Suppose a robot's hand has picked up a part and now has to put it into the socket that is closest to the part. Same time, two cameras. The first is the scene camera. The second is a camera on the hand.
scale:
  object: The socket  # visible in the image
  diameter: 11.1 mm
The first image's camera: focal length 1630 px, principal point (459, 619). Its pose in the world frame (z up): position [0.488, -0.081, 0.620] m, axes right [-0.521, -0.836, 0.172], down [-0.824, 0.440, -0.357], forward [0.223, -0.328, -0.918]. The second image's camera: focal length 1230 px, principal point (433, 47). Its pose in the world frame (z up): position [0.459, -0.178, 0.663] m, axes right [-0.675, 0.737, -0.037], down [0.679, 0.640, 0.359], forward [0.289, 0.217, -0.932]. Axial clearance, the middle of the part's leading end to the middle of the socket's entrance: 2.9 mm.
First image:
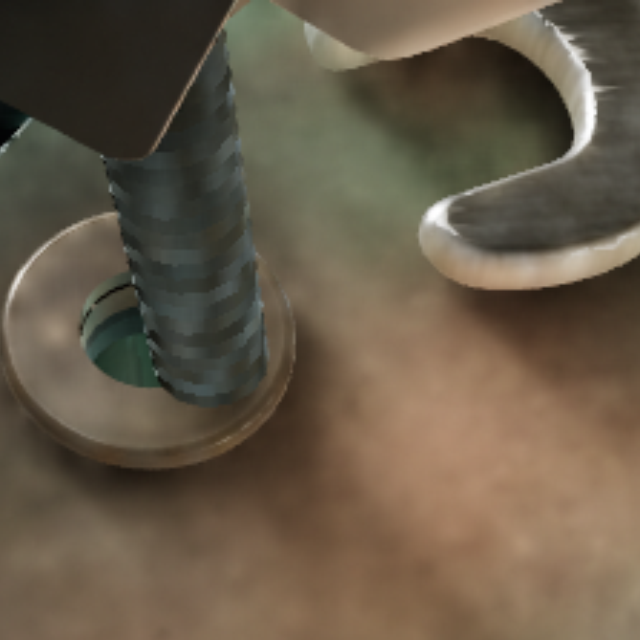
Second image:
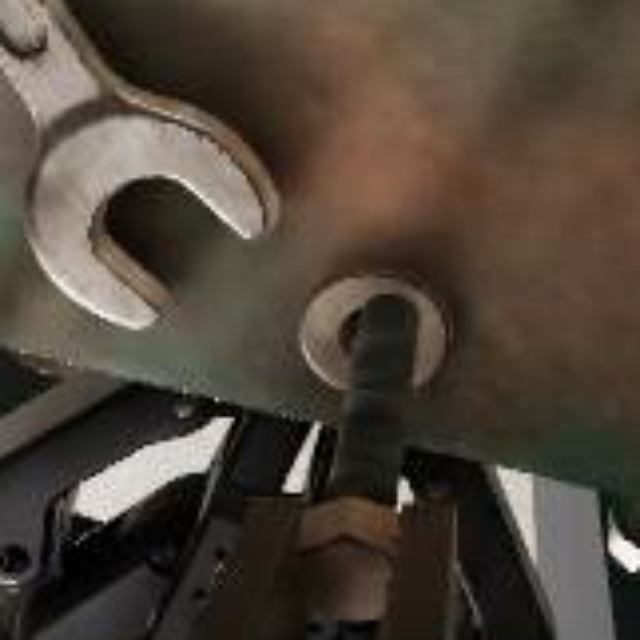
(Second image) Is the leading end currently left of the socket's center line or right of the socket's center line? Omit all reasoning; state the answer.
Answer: right
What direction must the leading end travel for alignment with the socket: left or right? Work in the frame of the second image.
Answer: left
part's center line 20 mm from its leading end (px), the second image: (375, 413)
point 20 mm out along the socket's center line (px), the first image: (148, 180)
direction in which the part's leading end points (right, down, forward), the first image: [-0.03, 0.44, 0.90]
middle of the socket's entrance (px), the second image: (374, 336)
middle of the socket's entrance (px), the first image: (149, 328)
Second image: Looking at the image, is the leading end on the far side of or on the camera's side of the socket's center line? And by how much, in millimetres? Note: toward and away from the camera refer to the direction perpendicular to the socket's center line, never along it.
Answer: 6.6 mm to the camera's side
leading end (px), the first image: (212, 364)
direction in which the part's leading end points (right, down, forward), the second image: [0.08, -0.51, 0.86]
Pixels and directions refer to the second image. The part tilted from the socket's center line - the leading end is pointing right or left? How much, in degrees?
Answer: 1.2° right
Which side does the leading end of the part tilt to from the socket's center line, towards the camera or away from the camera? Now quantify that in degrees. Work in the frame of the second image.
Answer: 9.6° towards
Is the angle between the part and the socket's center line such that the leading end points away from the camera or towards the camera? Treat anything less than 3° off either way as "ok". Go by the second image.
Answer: towards
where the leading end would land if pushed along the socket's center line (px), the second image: (392, 302)
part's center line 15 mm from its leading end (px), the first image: (189, 242)
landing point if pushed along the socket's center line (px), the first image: (211, 382)
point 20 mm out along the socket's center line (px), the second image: (362, 419)
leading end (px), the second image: (391, 312)
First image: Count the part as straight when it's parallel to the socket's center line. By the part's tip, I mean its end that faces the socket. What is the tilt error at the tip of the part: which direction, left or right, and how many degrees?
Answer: Right, 8.2°
